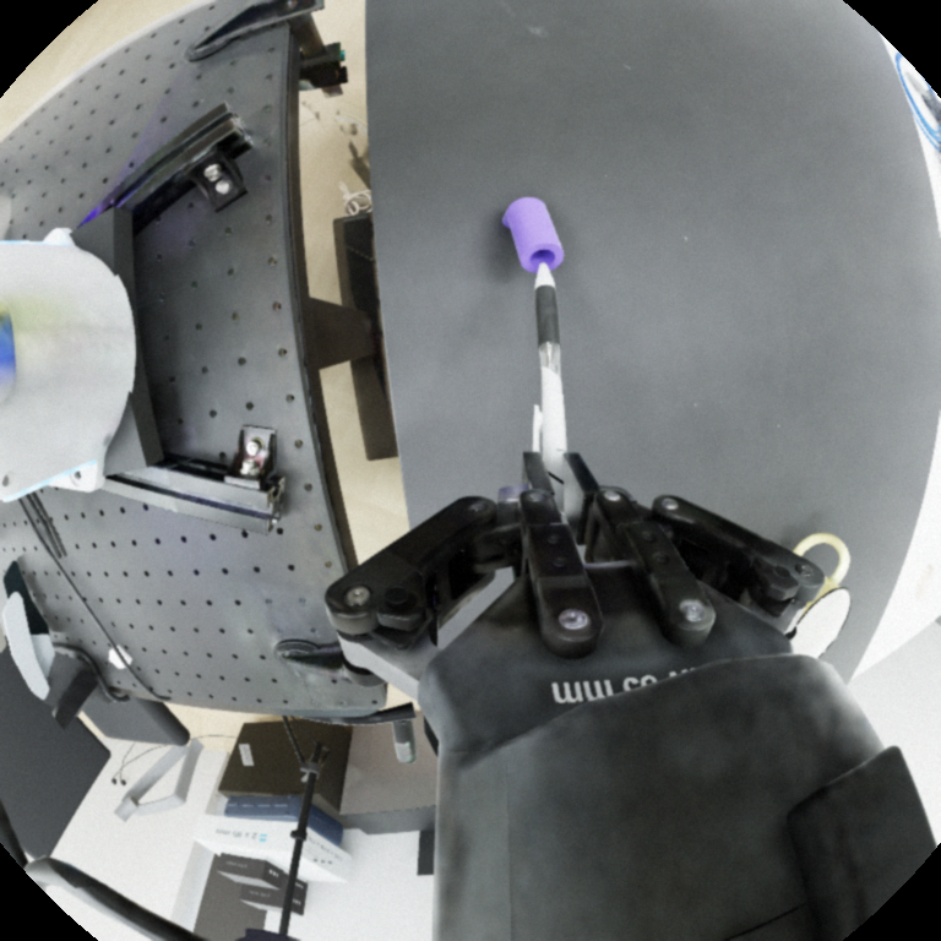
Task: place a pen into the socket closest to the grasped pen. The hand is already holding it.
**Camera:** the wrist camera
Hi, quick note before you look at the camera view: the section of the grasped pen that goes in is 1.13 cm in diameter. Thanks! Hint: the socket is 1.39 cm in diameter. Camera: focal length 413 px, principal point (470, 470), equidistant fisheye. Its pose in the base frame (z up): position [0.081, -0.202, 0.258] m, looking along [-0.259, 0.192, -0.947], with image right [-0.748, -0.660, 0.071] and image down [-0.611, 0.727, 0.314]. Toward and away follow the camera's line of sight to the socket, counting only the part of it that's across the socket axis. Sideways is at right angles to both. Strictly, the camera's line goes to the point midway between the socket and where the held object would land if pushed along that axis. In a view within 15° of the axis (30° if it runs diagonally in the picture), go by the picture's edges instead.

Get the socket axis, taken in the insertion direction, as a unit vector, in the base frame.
[0.61, -0.55, -0.57]
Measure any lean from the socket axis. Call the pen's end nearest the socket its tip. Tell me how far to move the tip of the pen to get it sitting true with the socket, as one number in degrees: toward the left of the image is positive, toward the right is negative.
9°
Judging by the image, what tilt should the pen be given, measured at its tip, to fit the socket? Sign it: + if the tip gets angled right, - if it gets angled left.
-9°
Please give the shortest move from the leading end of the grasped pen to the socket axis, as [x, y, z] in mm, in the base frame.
[1.2, -0.8, 2.1]
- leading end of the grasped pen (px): (543, 265)
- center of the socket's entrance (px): (542, 258)
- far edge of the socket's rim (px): (545, 266)
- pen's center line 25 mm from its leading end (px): (546, 300)
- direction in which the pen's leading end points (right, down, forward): [0.03, -0.97, 0.25]
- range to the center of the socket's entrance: 22.8 cm
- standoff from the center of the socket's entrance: 0.0024 m
